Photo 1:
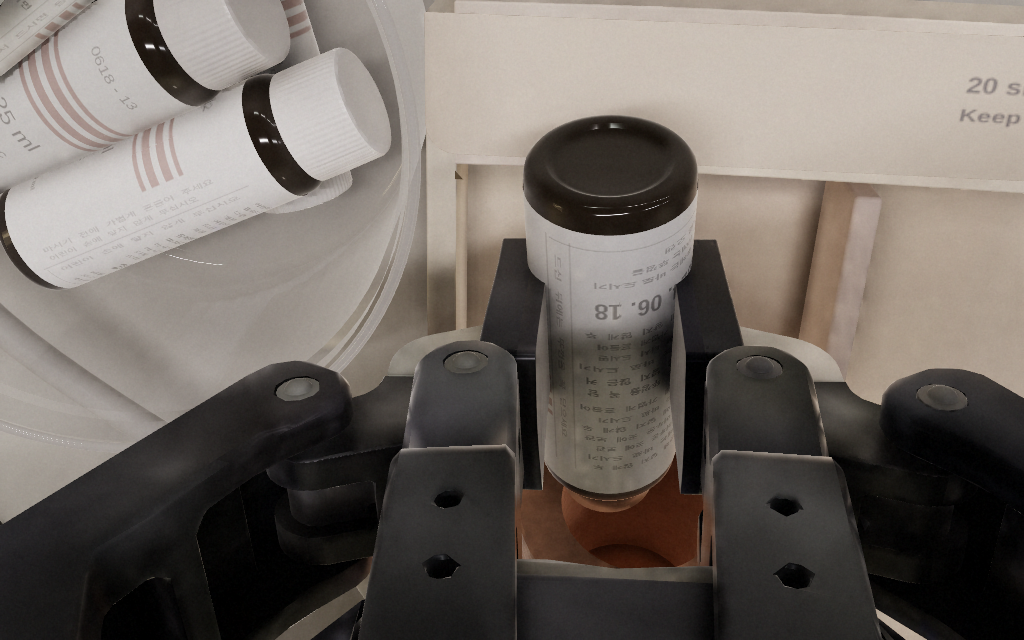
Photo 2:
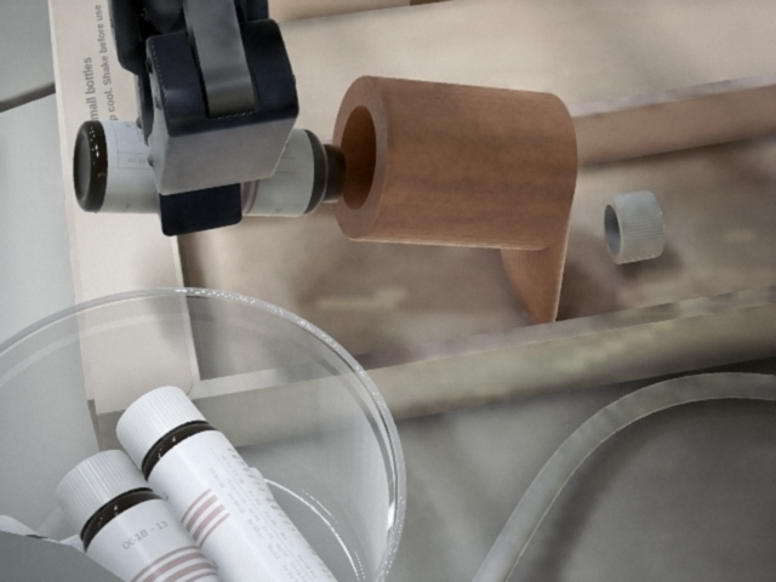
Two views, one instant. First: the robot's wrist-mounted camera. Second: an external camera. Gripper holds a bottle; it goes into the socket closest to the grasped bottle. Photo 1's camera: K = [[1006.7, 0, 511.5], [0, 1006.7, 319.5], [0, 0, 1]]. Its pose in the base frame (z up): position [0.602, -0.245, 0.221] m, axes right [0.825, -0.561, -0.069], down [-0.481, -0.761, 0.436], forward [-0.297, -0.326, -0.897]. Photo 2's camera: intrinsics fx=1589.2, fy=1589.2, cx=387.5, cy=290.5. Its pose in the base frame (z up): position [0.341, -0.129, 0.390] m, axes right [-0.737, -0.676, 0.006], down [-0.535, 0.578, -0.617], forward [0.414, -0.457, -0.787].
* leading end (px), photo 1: (607, 475)
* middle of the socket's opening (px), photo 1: (639, 503)
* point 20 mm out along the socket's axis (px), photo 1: (649, 435)
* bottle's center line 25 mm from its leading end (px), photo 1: (608, 383)
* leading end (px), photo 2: (335, 173)
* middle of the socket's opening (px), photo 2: (357, 158)
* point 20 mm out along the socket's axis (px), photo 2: (288, 152)
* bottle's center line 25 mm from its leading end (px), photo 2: (248, 170)
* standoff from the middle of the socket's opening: 7.8 mm
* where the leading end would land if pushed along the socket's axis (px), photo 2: (361, 175)
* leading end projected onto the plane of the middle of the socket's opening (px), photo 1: (604, 501)
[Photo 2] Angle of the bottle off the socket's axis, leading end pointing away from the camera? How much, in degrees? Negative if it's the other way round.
2.6
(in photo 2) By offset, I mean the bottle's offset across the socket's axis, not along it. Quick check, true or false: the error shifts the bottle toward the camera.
True
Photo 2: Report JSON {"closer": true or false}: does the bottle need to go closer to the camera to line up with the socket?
{"closer": false}
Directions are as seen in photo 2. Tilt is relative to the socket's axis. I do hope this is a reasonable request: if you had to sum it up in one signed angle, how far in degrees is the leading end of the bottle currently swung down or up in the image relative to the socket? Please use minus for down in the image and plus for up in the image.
+2.1°
